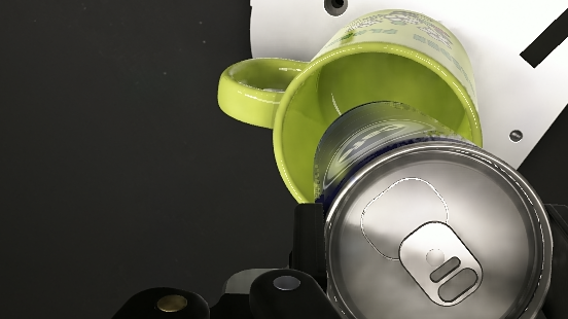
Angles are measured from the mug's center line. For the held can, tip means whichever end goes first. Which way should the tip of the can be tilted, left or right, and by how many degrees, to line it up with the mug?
Right, 8 degrees
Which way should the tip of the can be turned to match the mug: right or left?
Right
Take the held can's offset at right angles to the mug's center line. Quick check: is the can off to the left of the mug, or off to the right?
It's off to the right.
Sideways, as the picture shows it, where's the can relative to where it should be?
Too far right
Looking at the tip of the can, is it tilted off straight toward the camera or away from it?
Away
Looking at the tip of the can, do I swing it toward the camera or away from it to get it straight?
Toward
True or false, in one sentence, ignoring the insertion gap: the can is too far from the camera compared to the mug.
False, it is not too far from the camera.
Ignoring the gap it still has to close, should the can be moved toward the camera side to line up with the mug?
No
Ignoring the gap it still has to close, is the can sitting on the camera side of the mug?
Yes
